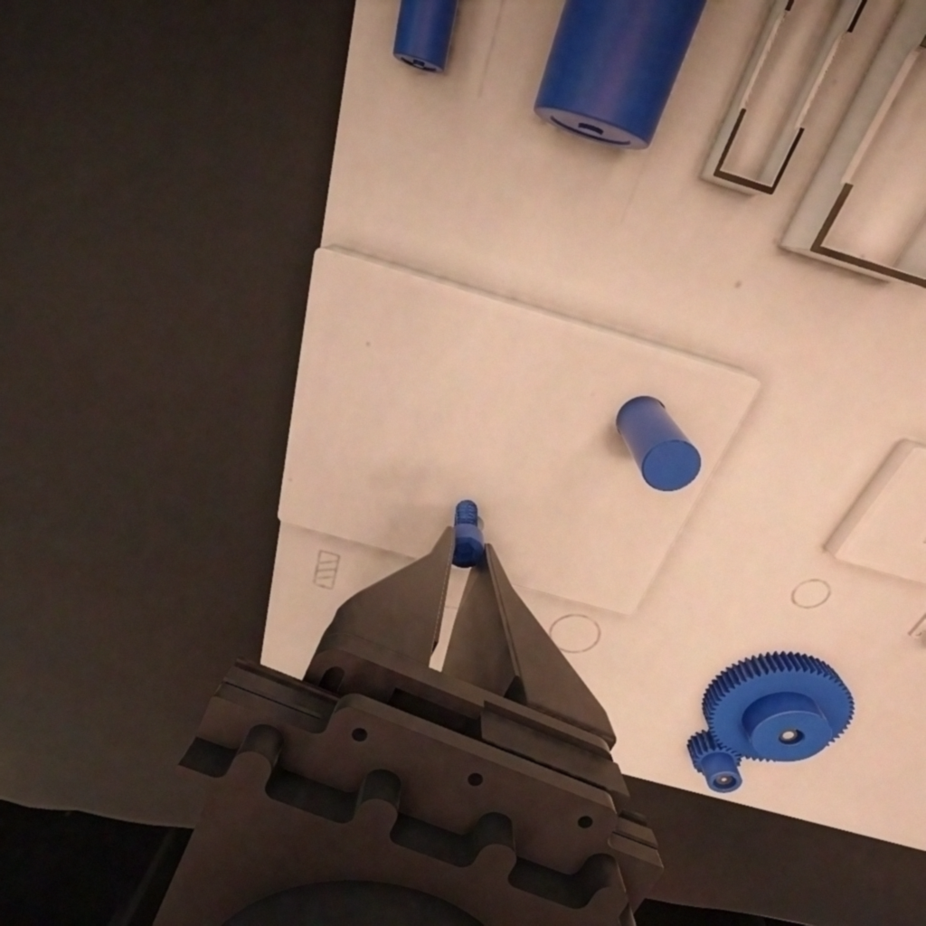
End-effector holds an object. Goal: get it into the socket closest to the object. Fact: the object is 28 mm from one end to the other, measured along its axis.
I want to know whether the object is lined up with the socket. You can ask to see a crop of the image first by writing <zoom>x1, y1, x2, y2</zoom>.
<zoom>410, 440, 520, 550</zoom>
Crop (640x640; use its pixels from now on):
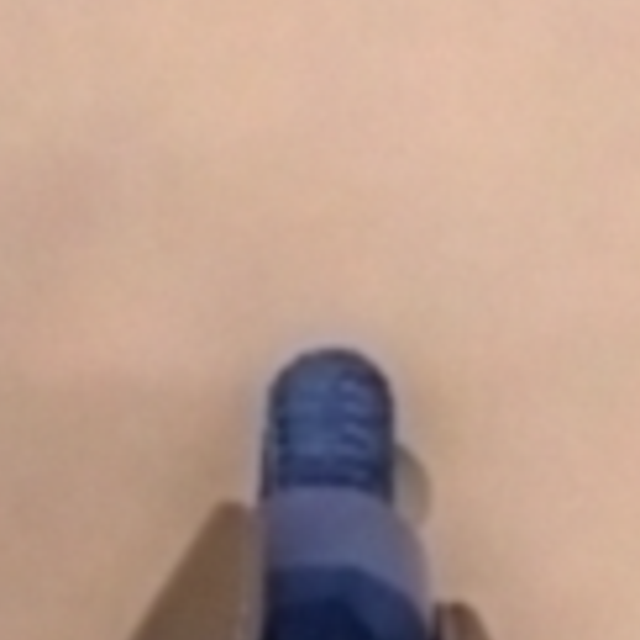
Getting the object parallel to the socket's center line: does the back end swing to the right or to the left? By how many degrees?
2.4° left
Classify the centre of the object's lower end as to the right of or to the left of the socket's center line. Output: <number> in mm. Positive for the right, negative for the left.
-2.8
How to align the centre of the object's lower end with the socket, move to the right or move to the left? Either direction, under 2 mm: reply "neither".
Right
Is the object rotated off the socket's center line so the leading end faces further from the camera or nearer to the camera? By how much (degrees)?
0.9° further
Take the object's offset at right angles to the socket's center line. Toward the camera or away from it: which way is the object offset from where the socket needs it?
Toward
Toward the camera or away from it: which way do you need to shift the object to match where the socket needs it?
Away
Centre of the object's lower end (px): [331, 404]
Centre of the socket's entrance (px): [363, 495]
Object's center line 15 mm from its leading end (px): [326, 530]
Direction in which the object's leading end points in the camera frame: [0.03, -0.42, 0.90]
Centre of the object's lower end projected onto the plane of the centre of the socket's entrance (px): [333, 387]
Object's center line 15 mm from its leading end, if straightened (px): [315, 532]
